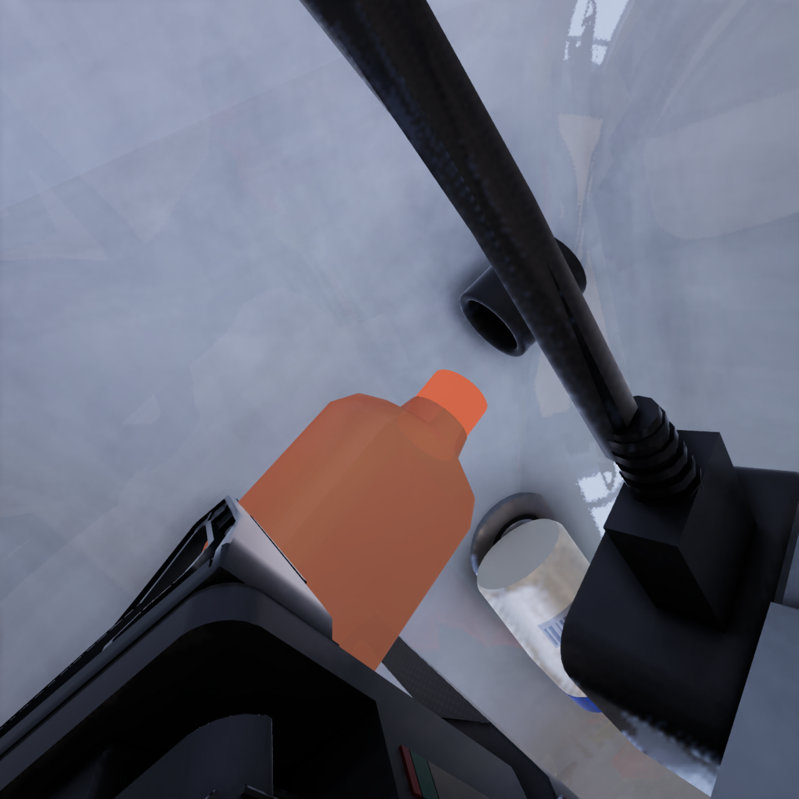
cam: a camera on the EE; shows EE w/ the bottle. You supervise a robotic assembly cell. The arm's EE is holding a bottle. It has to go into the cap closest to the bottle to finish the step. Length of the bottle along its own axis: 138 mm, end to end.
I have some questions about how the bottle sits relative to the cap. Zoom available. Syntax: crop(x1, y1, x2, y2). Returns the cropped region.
crop(220, 290, 580, 650)
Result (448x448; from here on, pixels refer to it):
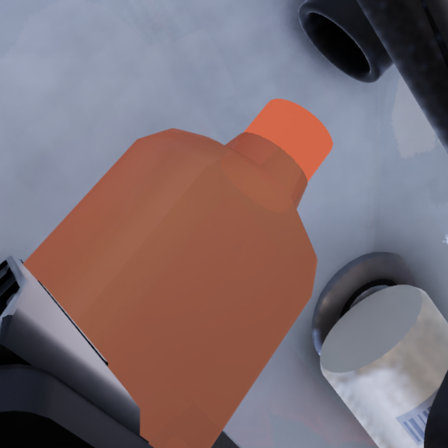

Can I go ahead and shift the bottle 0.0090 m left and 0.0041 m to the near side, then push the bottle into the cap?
No. Tilt the bottle's tail end 6 degrees left and 16 degrees to the far side, pivoting on its leading end. Then make that move, and guide it straight in.
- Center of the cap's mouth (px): (335, 46)
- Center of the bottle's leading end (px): (299, 126)
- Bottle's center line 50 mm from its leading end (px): (192, 263)
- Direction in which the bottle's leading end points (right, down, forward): [0.60, -0.72, 0.35]
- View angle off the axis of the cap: 71 degrees
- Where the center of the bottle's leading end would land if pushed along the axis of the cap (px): (354, 70)
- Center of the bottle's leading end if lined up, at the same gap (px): (278, 103)
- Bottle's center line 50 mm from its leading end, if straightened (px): (177, 249)
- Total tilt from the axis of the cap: 17 degrees
